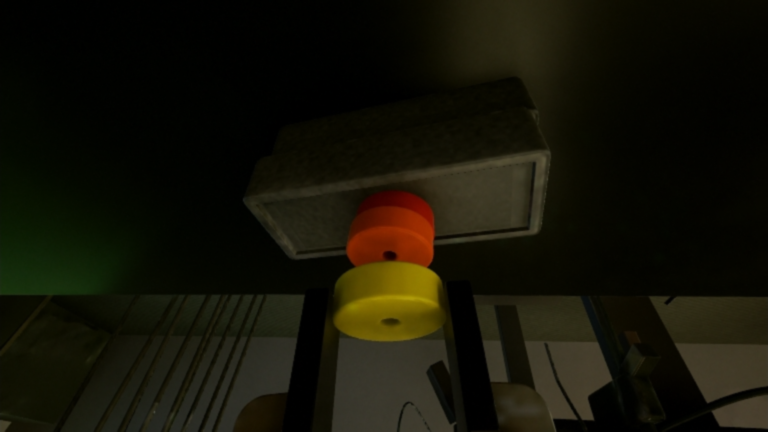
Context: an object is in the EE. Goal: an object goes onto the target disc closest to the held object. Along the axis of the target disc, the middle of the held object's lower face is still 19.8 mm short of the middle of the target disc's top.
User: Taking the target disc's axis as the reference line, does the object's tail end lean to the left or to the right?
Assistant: right
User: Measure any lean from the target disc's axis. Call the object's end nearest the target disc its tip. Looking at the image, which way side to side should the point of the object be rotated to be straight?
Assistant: Right
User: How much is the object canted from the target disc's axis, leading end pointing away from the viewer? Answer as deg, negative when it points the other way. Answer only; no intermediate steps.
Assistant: -2
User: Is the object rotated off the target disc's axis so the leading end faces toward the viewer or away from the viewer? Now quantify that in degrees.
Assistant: toward, 2 degrees
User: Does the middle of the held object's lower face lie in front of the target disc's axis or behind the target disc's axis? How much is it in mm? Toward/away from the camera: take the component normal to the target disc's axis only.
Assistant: in front, 11.1 mm
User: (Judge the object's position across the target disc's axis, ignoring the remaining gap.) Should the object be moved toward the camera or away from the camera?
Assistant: away from the camera
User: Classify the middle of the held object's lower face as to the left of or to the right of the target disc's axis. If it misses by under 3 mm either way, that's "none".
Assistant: none
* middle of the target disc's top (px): (389, 256)
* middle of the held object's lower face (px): (388, 287)
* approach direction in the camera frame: [0.06, -0.74, 0.67]
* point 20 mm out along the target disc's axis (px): (386, 304)
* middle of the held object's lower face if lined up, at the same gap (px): (386, 303)
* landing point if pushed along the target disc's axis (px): (391, 238)
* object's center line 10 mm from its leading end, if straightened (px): (386, 317)
